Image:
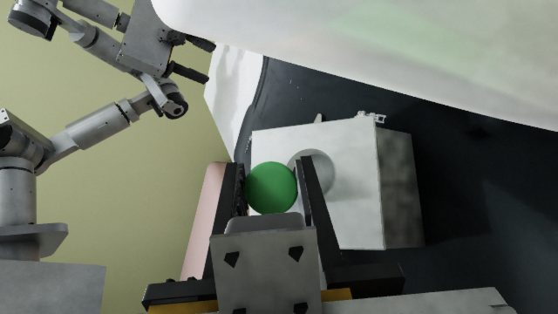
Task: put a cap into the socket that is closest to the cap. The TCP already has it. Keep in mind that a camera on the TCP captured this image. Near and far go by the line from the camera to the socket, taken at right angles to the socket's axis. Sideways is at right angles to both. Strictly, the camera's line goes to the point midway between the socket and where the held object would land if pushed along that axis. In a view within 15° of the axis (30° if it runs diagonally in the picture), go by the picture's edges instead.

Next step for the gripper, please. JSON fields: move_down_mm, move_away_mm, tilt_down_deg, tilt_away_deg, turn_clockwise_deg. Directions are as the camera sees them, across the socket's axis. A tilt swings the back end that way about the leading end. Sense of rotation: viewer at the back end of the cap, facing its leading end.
{"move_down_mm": -18.7, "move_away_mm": -14.9, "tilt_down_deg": -2, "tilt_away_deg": 24, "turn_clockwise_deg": 0}
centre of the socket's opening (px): (309, 173)
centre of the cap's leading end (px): (272, 185)
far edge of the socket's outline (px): (287, 162)
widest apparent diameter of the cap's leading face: 48 px
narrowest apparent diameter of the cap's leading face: 48 px
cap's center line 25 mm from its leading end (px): (270, 188)
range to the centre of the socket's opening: 20.2 cm
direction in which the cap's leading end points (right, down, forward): [0.01, 0.02, 1.00]
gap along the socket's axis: 10.5 mm
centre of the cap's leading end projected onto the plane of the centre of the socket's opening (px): (278, 187)
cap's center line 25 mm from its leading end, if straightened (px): (256, 178)
